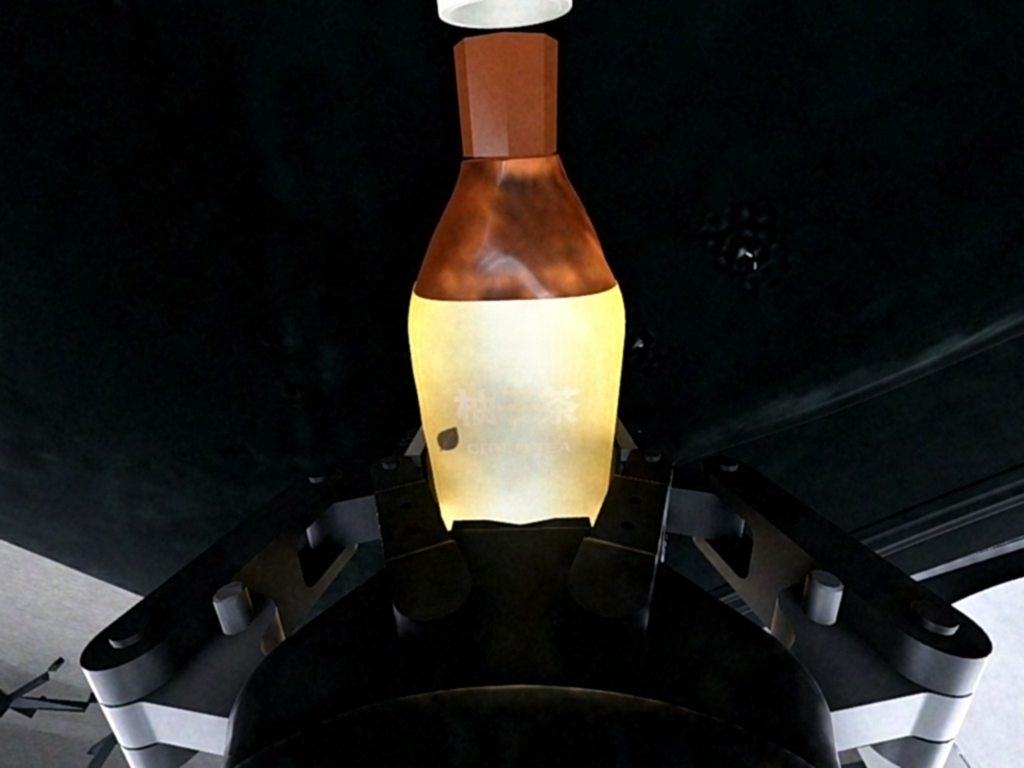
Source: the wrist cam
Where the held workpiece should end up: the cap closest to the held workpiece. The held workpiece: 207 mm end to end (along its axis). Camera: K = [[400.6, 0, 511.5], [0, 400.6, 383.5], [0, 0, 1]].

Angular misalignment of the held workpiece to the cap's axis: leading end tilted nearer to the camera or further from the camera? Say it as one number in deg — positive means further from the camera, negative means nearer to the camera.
1

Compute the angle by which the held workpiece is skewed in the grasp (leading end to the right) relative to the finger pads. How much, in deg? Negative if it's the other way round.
0

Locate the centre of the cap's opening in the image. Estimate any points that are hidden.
x=505, y=13

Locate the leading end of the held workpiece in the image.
x=505, y=43

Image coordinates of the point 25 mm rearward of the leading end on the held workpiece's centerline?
x=510, y=169

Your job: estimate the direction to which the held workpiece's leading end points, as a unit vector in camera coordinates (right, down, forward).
[-0.04, -0.85, -0.52]

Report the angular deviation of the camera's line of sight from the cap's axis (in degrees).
79 degrees

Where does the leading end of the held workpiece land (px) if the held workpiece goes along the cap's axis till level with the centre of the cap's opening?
x=503, y=11
